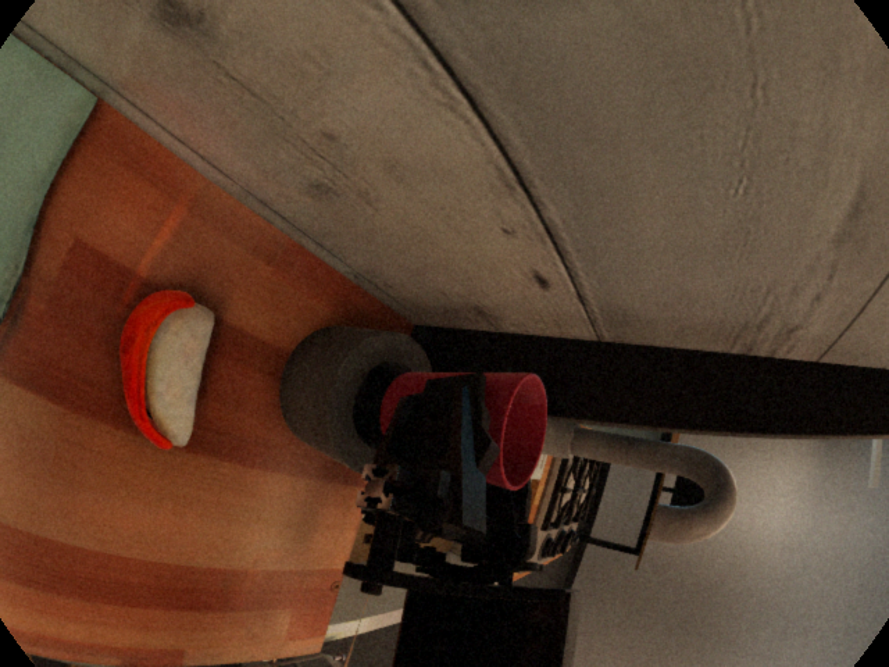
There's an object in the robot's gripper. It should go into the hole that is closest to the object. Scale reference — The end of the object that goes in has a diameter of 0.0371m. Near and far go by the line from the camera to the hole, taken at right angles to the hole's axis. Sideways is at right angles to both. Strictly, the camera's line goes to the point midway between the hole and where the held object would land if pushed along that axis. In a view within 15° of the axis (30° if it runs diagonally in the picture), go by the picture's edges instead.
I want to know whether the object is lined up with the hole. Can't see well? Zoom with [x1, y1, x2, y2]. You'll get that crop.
[300, 240, 580, 520]
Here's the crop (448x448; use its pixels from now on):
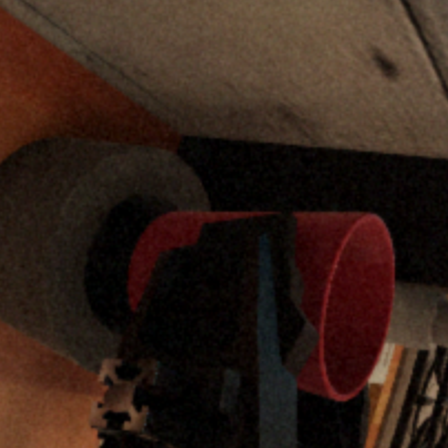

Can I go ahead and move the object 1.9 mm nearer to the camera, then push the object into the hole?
Not yet. That move goes the wrong way. Swing the object's tail end 4° toward the bottom of the picture, pivoting on its leading end. Move the object 1.9 mm further from the camera. Then guide it straight in.

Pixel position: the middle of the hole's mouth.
[141, 265]

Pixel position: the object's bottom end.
[170, 274]

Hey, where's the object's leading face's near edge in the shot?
[127, 261]

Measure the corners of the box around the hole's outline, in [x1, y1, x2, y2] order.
[84, 192, 189, 335]

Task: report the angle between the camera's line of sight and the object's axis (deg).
50°

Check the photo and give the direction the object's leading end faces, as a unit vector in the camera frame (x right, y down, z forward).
[-0.82, -0.02, 0.58]

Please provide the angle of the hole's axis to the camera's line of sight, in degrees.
46°

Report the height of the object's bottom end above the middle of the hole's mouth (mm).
12.8 mm

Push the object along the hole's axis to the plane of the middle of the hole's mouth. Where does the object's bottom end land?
[137, 264]

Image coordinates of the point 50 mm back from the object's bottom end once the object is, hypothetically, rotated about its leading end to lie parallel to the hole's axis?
[339, 320]
